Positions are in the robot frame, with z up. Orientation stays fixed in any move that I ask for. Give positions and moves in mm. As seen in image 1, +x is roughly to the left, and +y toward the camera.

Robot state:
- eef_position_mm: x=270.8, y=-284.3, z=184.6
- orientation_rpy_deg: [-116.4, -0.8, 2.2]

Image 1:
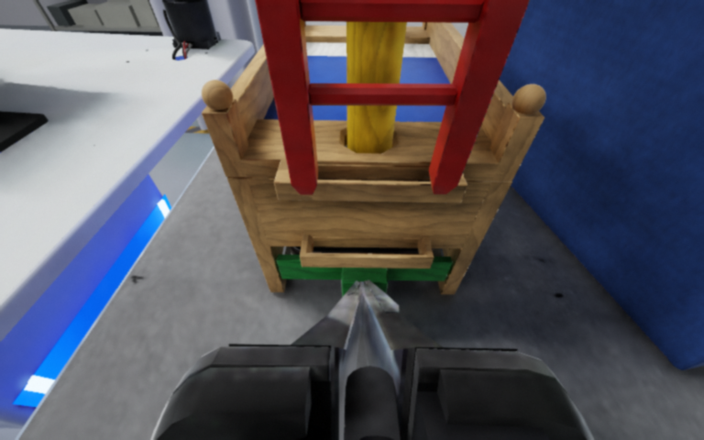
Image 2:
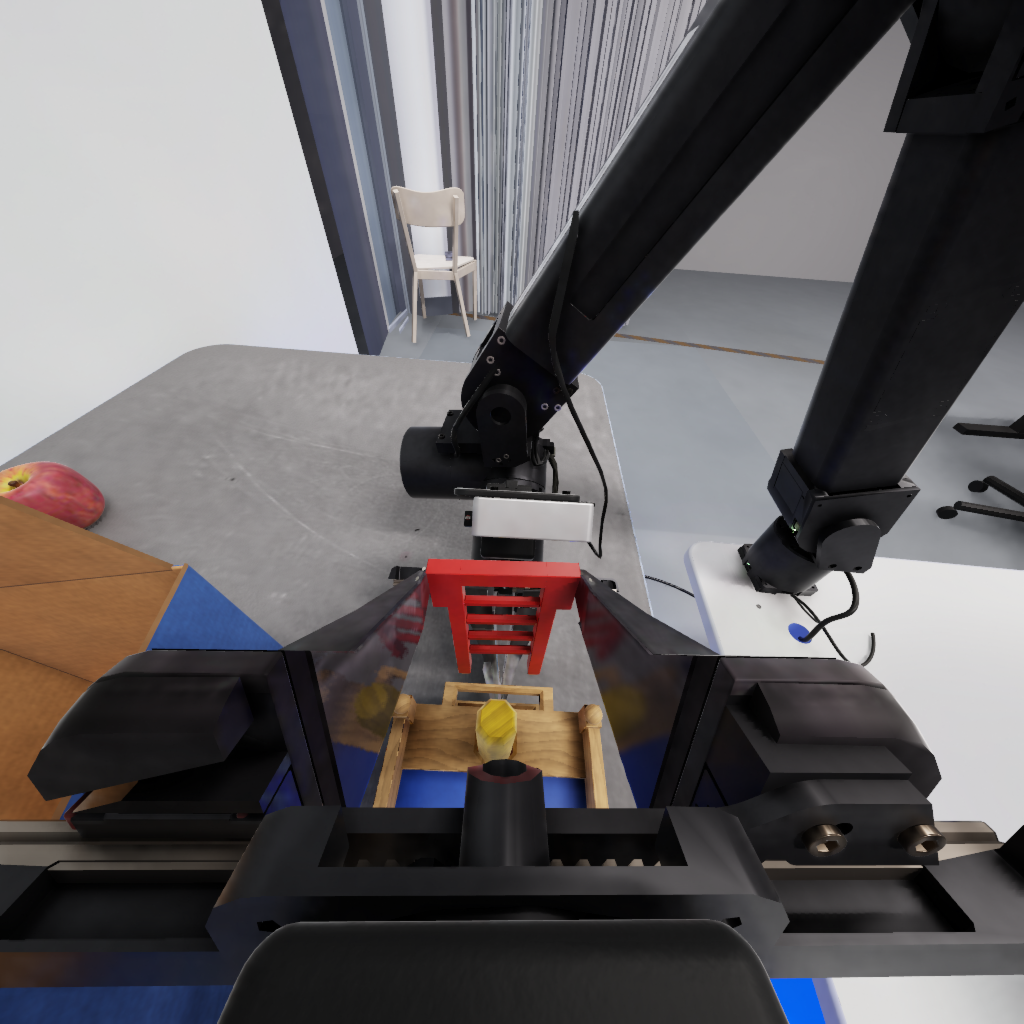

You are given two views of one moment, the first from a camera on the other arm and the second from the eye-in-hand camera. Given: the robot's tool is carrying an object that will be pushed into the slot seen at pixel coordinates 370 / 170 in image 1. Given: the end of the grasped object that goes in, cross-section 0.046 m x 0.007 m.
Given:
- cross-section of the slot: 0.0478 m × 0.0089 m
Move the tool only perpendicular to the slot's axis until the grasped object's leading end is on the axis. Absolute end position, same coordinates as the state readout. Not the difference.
x=271.3, y=-298.0, z=184.6

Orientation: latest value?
[-116.4, -0.8, 2.2]
